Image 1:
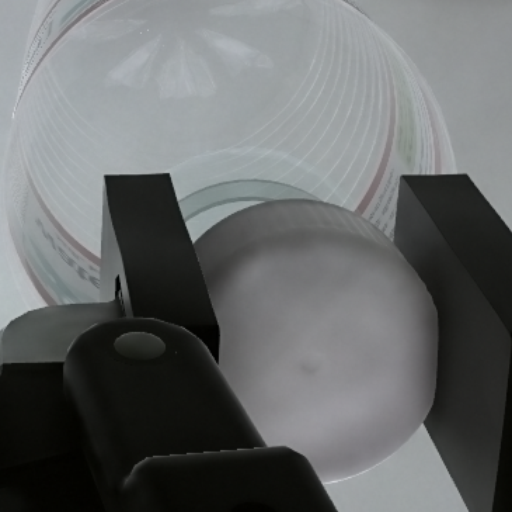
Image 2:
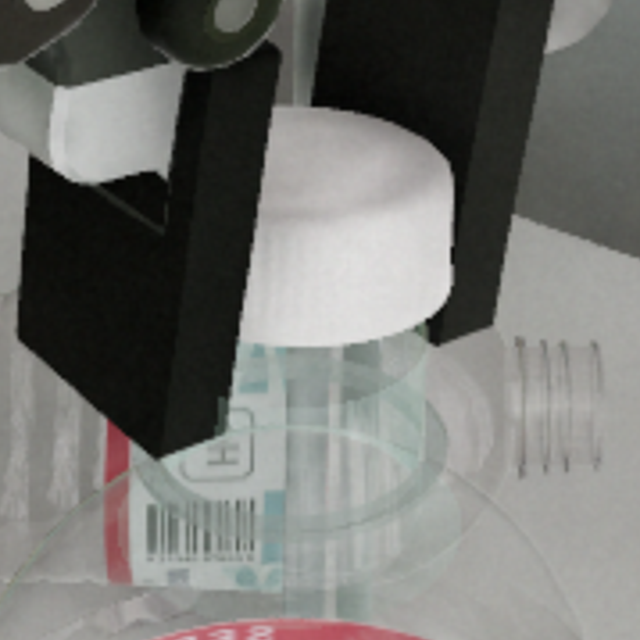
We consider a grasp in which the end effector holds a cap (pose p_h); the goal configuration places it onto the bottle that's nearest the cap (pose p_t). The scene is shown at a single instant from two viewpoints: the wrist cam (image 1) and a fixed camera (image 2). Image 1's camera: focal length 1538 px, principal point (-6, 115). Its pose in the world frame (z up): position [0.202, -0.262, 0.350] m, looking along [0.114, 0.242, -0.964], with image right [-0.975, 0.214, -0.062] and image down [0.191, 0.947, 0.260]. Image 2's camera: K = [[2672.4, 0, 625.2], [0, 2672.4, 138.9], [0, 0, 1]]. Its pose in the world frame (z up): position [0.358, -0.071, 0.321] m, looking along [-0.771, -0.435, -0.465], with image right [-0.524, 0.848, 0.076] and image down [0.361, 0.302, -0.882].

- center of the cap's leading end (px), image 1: (289, 325)
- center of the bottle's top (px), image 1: (249, 299)
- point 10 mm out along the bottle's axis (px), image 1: (257, 334)
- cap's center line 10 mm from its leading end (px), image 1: (309, 359)
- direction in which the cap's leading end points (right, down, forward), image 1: [-0.01, -0.20, 0.98]
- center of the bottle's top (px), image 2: (291, 437)
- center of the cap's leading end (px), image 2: (296, 275)
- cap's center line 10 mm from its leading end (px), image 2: (300, 172)
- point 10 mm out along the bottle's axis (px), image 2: (293, 343)
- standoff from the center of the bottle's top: 14.5 mm
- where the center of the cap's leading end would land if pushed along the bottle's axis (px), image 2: (293, 411)
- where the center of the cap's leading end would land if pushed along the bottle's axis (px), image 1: (274, 275)
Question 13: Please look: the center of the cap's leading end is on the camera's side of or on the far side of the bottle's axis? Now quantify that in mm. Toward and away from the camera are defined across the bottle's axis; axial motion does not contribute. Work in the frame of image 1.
camera's side, 2.1 mm
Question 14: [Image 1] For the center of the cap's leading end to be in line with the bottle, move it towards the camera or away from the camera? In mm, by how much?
away, 2.1 mm
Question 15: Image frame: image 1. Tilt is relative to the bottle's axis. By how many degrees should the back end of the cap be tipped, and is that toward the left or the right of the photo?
5°, toward the left.
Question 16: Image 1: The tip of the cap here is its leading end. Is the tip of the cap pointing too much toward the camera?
No
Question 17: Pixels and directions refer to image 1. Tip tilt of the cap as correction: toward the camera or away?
As correction, the tip should be tilted 2° toward the camera.
